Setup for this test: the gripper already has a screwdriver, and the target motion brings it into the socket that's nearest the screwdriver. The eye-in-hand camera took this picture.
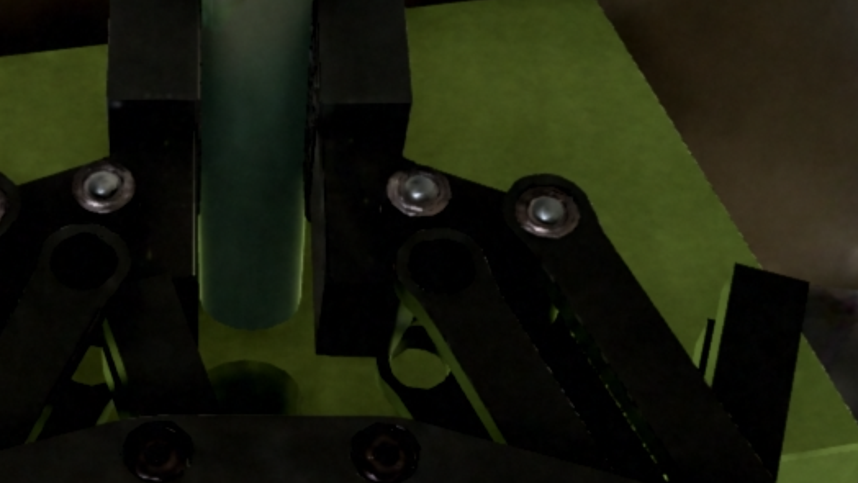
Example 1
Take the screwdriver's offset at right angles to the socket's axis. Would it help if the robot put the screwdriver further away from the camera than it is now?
No
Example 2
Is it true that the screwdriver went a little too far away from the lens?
Yes
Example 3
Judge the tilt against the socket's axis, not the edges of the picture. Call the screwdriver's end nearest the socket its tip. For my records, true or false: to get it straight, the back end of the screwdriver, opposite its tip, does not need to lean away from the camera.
True
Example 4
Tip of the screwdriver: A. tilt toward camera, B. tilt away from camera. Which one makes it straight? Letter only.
B
